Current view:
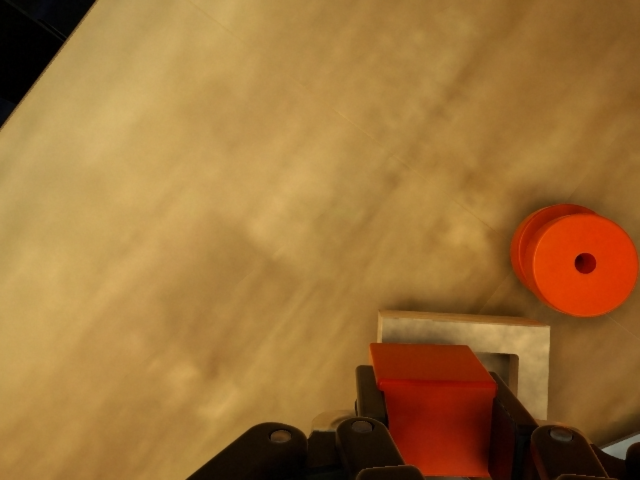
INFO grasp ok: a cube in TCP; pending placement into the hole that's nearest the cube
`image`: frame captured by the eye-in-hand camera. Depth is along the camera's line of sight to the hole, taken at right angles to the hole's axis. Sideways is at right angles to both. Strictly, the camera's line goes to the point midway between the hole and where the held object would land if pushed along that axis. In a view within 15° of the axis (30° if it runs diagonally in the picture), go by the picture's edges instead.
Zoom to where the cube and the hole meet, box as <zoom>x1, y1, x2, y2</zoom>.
<zoom>230, 140, 570, 480</zoom>
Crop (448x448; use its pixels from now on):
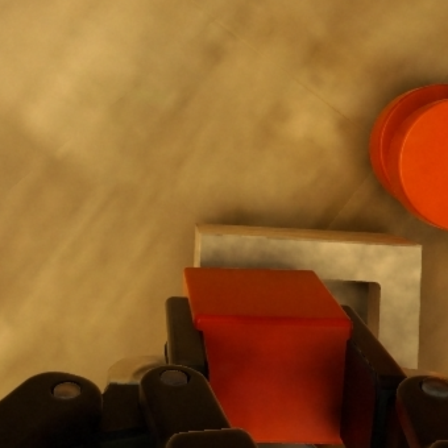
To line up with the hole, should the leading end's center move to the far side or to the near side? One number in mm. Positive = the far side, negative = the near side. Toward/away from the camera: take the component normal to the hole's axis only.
+13.3
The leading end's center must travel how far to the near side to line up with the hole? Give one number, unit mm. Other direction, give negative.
-13.3
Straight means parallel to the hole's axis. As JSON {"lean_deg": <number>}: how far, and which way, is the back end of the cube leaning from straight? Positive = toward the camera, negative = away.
{"lean_deg": -9}
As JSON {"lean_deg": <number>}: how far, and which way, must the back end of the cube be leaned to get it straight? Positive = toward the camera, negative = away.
{"lean_deg": 9}
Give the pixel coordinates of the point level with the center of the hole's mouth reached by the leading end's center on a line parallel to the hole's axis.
(244, 316)
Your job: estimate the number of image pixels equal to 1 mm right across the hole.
3.8
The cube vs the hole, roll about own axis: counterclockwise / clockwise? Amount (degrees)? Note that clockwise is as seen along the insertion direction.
1° counterclockwise
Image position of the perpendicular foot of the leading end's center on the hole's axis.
(305, 348)
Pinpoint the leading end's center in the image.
(246, 320)
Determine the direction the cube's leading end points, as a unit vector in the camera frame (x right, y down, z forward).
[0.03, -0.13, 0.99]
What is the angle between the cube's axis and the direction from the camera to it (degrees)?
24
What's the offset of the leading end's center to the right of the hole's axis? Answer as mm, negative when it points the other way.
-9.5
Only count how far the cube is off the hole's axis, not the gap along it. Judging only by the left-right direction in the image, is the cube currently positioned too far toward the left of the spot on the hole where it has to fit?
Yes
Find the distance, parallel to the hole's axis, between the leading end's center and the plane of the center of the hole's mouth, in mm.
4.5 mm
